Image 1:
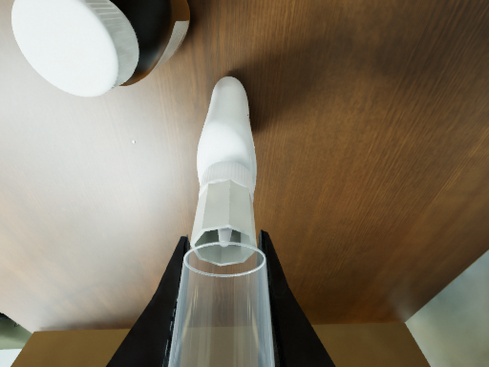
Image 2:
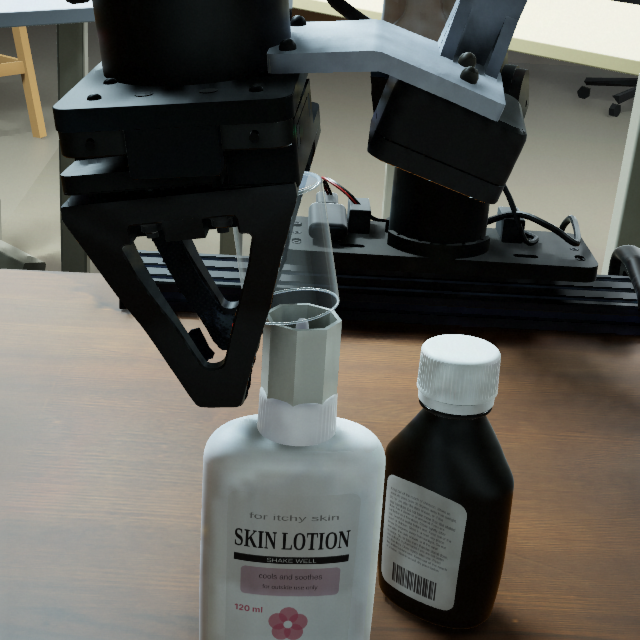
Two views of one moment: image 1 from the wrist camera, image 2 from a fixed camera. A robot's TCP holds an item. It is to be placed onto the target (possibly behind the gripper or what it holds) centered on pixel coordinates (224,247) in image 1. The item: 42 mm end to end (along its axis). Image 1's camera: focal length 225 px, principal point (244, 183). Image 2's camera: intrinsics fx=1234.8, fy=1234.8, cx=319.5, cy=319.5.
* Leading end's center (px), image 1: (225, 260)
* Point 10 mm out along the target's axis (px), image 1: (223, 271)
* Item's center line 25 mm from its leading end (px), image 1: (223, 340)
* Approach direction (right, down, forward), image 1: [-0.03, -0.61, 0.79]
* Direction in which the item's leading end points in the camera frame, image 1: [-0.03, -0.75, 0.66]
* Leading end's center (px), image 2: (292, 306)
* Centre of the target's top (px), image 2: (303, 316)
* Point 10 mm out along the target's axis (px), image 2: (304, 288)
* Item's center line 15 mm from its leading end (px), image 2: (286, 263)
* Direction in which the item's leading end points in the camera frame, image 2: [0.12, 0.92, 0.37]
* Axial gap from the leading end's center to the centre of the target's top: 3 mm
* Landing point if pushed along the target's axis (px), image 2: (291, 316)
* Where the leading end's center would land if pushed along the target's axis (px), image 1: (225, 252)

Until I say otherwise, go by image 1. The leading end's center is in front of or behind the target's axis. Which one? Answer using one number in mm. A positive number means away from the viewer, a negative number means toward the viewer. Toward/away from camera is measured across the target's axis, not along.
4

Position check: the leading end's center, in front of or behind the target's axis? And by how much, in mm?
Behind, 4 mm

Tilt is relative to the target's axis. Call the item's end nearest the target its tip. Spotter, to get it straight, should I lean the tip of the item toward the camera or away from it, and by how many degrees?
Away from the camera, 10°

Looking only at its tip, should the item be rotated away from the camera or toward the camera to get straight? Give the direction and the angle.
Away from the camera, 10°
